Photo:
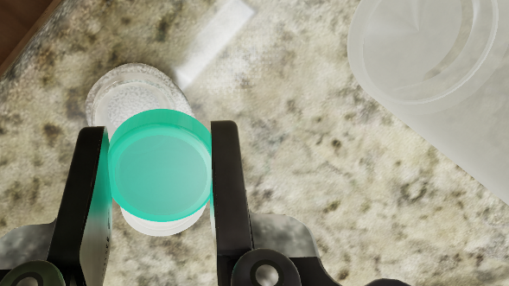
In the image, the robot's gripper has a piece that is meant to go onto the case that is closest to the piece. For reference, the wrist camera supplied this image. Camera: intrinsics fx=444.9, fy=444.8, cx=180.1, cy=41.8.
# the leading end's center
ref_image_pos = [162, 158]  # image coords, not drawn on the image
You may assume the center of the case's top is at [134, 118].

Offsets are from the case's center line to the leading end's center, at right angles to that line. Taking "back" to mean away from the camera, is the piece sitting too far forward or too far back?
too far back
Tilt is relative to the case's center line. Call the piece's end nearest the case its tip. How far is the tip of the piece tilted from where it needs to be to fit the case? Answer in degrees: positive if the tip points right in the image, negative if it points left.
+9°
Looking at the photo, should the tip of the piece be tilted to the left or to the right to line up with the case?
To the left.
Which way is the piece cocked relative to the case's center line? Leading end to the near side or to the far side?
far side
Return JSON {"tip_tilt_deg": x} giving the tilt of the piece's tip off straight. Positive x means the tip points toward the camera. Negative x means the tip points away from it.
{"tip_tilt_deg": -3}
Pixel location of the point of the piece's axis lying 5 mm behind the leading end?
[161, 168]
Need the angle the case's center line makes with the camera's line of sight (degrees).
29°
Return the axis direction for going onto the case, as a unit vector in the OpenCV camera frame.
[-0.15, -0.33, 0.93]
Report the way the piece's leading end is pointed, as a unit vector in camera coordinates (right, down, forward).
[0.01, -0.30, 0.96]
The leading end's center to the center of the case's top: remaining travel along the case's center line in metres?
0.0224 m
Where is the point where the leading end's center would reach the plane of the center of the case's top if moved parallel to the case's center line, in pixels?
[155, 119]
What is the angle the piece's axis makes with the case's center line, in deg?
9°
